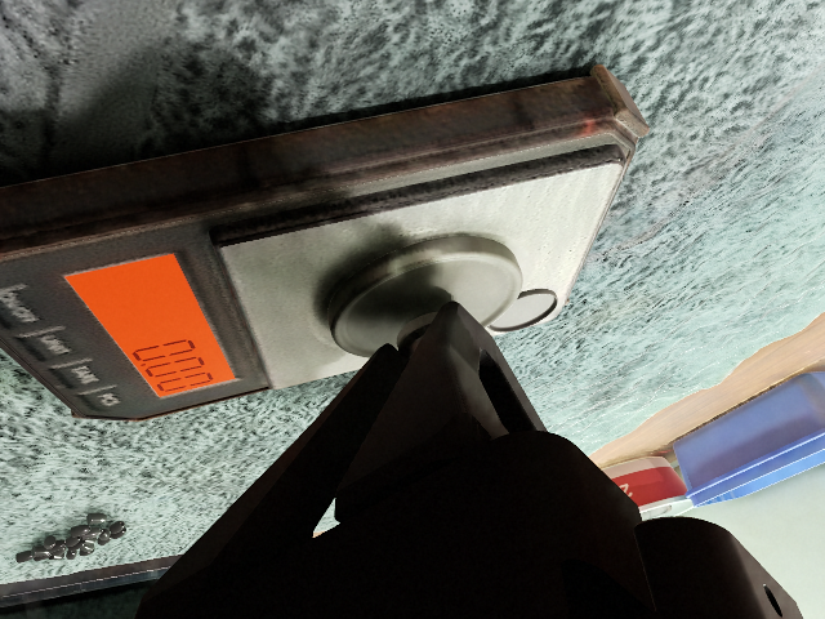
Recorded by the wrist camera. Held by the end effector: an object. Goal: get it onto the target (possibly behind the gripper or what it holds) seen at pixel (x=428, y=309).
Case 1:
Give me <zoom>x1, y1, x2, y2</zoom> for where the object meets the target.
<zoom>140, 160, 550, 570</zoom>
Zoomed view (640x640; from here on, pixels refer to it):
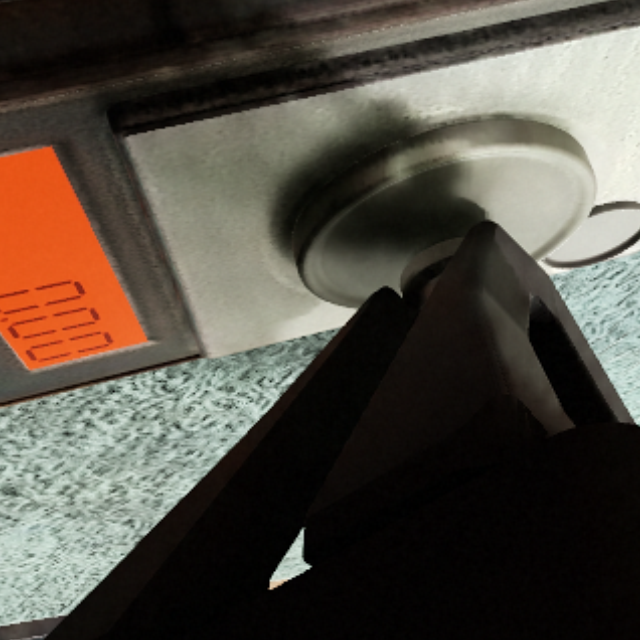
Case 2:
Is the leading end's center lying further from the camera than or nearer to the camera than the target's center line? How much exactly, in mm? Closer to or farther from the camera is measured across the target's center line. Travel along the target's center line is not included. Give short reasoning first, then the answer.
Leading end at (454, 270), target at (449, 233)
Gap along the axis ≈ 4.6 mm
Pushed straight on, it lands at (445, 243)
Its miss has a component of 7.9 px further from the camera
Scale that way ≈ 2.99 px/mm
Offset = 7.9 / 2.99 = 2.6 mm
Answer: 2.6 mm further
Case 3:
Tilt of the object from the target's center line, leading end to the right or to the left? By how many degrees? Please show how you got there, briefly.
Leading end at (454, 270)
10 mm back along its center line: (472, 326)
If it were straight, that would be at (474, 330)
The difference has a component of 1.0 px to the left
At about 7.02 px/mm, that's 1.0 / 7.02 = 0.1 mm
Its back end leans asin(0.1 / 10) = 1° that way, so its leading end points to the right
Answer: 1 deg right
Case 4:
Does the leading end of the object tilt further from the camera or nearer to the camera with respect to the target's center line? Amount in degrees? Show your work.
If it were straight, the object would be seen about 65° from end-on
It's seen about 57° from end-on
Its back end leans 65 - 57 = 8° nearer to the camera, so its leading end points further from the camera
Answer: 8 deg further
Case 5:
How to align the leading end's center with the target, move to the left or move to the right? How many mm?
1.0 mm right
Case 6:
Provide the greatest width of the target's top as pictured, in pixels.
313
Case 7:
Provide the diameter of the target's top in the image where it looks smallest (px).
140
